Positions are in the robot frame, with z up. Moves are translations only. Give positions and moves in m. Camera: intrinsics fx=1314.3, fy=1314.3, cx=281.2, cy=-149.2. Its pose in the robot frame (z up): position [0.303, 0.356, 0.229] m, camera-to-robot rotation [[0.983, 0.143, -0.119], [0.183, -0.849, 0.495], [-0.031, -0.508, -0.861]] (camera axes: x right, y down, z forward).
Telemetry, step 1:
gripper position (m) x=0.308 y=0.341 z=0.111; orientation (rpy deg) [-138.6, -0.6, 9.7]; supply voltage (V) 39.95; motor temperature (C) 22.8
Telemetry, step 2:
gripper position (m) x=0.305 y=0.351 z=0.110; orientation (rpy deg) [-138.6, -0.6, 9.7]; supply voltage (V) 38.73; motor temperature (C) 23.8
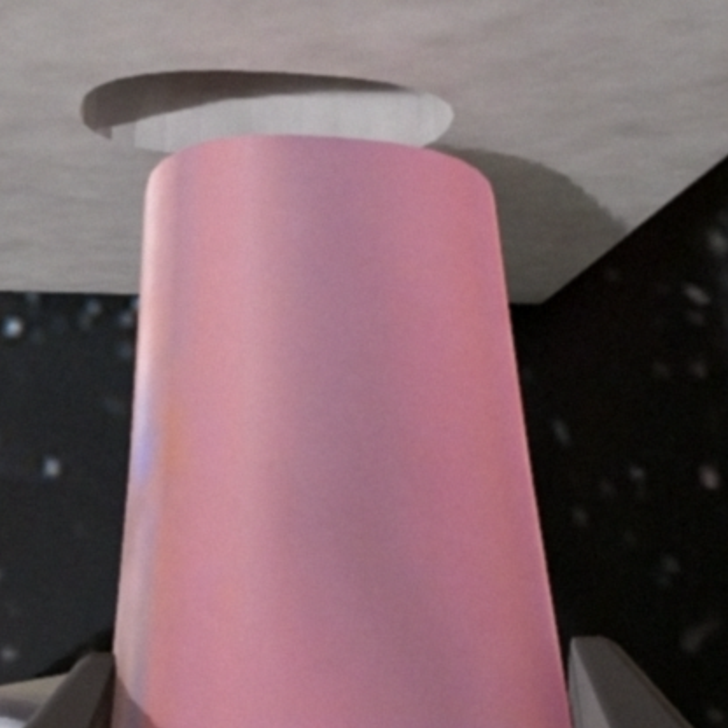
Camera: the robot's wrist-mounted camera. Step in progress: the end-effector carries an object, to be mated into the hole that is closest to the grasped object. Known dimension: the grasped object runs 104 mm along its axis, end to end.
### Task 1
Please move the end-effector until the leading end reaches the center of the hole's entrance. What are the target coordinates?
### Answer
x=0.298 y=0.360 z=0.106
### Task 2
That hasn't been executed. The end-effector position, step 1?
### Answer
x=0.308 y=0.341 z=0.111
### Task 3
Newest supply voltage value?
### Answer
38.73 V
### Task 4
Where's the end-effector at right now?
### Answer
x=0.305 y=0.351 z=0.110
